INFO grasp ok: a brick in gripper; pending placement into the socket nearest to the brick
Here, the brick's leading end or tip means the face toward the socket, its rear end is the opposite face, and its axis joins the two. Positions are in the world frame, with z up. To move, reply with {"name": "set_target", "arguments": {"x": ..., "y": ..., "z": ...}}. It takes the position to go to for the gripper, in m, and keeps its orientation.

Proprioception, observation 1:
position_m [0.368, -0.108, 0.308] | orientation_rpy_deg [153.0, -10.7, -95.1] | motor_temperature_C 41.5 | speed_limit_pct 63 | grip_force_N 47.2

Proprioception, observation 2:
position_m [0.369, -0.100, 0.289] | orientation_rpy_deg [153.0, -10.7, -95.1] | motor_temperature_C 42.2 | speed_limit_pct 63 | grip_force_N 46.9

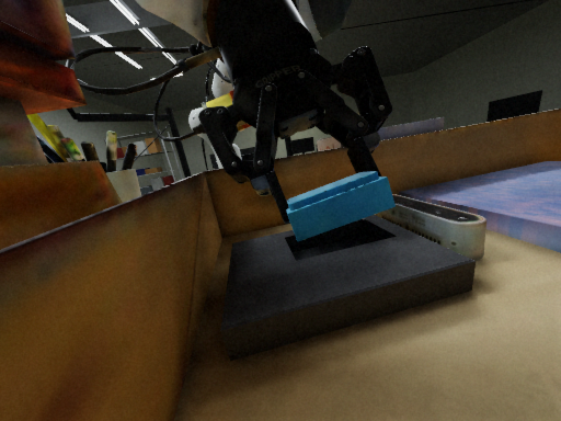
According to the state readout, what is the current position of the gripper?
[0.369, -0.100, 0.289]
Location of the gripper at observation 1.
[0.368, -0.108, 0.308]
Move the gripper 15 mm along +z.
{"name": "set_target", "arguments": {"x": 0.369, "y": -0.100, "z": 0.304}}
